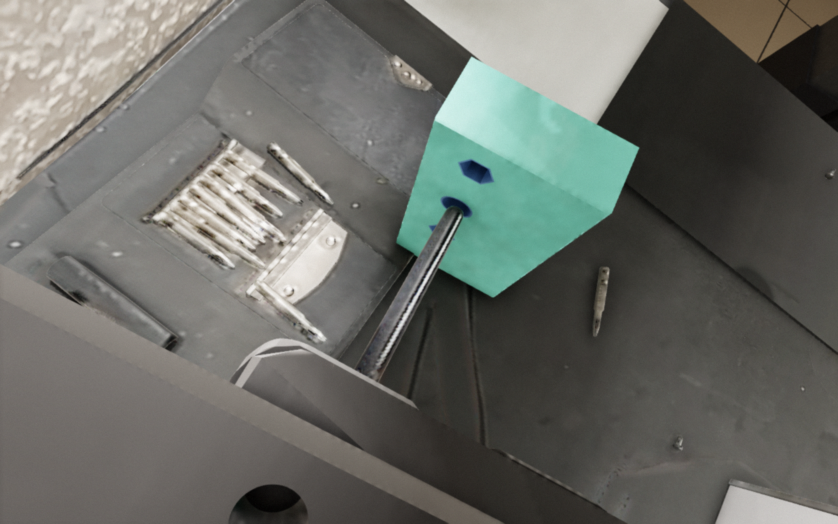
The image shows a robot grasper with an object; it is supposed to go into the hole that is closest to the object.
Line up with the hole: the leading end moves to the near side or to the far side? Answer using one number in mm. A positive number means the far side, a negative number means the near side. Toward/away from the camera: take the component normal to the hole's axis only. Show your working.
Leading end at (458, 207), hole at (456, 207)
Gap along the axis ≈ 1.8 mm
Pushed straight in, it lands at (461, 202)
Its miss has a component of 6.3 px to the near side
Scale that way ≈ 1.53 px/mm
Offset = 6.3 / 1.53 = 4.1 mm
Final answer: +4.1
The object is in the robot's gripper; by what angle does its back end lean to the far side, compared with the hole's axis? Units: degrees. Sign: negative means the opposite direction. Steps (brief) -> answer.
If it were straight, the object would be seen about 65° from end-on
It's seen about 68° from end-on
Its back end leans 68 - 65 = 3° to the far side, so its leading end points to the near side
Final answer: +3
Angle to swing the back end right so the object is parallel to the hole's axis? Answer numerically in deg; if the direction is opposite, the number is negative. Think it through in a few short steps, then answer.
Leading end at (458, 207)
30 mm back along its center line: (407, 299)
If it were straight, that would be at (408, 299)
The difference has a component of 0.6 px left
At about 3.77 px/mm, that's 0.6 / 3.77 = 0.2 mm
Its back end leans asin(0.2 / 30) = 0° that way
Final answer: 0
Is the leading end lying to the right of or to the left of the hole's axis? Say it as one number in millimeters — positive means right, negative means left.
+0.5
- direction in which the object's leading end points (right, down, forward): [0.47, -0.85, 0.25]
